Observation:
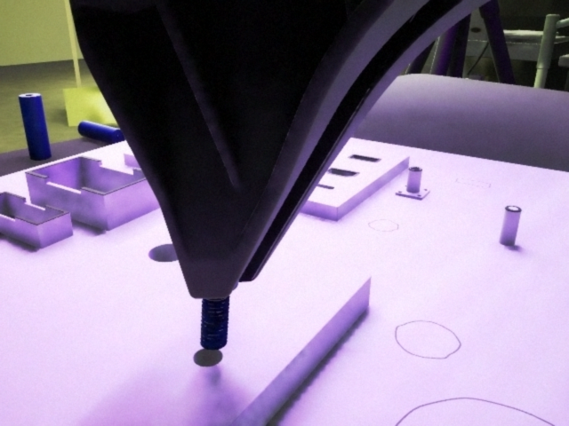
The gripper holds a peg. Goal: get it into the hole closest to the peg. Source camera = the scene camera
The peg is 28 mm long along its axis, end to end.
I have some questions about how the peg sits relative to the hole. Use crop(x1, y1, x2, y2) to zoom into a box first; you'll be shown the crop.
crop(140, 260, 280, 400)
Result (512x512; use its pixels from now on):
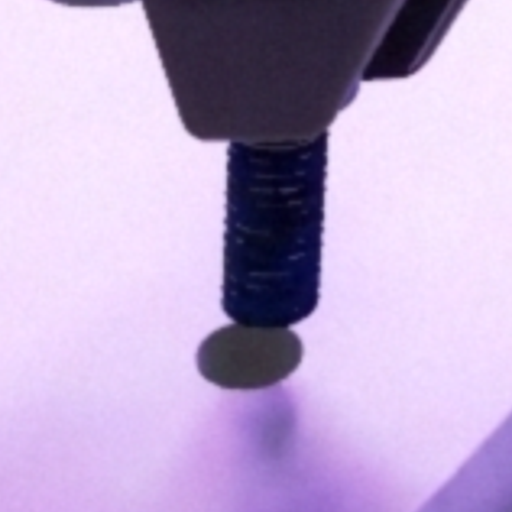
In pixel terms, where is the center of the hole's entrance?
x=249, y=353
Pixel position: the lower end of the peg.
x=270, y=303
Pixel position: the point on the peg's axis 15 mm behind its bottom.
x=278, y=142
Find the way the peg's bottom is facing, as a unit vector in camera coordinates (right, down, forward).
[-0.09, 0.93, 0.34]
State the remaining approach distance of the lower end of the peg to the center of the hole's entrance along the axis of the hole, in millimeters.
7.0 mm
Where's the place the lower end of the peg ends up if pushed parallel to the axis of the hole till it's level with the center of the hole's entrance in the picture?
x=274, y=373
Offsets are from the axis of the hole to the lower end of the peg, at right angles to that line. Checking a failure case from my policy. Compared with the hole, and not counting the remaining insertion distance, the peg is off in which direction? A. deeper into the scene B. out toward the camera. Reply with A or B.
B
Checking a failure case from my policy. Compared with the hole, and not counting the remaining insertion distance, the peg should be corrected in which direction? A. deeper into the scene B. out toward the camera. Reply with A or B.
A
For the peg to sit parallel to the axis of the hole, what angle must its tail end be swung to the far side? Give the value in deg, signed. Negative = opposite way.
-2
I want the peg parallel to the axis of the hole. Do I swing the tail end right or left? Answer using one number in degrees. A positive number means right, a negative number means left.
-5
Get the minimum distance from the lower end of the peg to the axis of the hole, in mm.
3.5 mm
